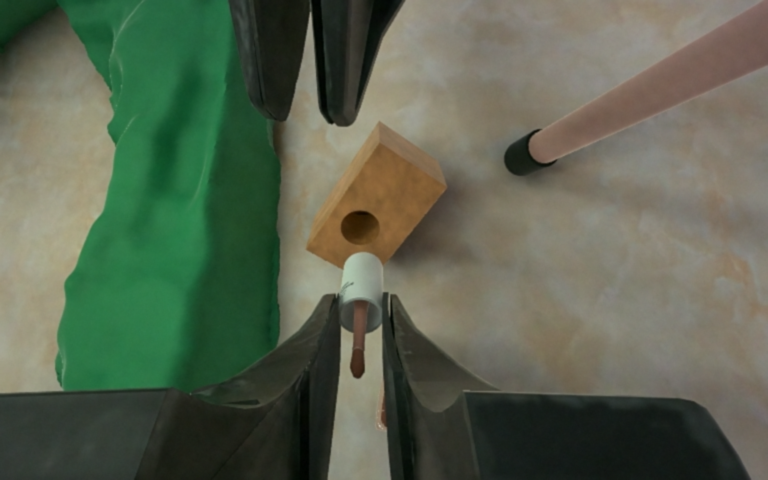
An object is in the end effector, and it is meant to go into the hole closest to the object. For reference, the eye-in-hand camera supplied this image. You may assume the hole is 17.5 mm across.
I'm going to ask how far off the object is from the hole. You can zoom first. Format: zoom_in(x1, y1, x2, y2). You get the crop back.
zoom_in(290, 180, 500, 390)
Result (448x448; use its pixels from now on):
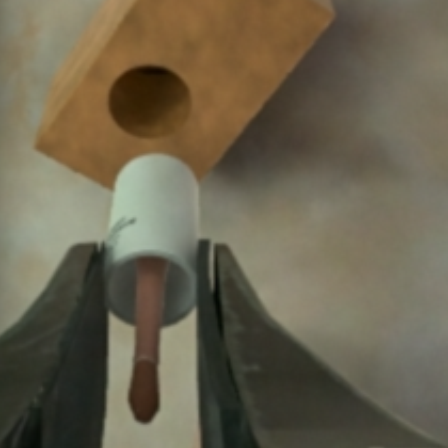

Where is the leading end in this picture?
[156, 188]

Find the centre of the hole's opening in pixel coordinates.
[150, 102]

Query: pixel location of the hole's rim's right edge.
[192, 105]

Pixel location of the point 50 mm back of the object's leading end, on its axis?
[145, 374]

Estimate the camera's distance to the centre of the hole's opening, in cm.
18.8 cm

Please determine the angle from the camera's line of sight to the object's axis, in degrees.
31 deg

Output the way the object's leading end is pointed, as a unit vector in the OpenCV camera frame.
[-0.01, -0.45, 0.89]

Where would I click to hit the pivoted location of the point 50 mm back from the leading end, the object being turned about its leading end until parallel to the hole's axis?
[146, 390]

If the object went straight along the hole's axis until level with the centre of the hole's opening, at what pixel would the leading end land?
[160, 122]

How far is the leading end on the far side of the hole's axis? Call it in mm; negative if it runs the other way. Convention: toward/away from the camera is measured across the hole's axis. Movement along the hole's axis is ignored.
4.6

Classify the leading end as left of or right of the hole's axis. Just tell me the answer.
Right

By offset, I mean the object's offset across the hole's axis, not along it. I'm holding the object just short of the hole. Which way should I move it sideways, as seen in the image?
Left.

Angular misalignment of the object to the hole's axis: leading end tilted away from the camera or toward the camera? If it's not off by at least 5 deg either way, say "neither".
neither
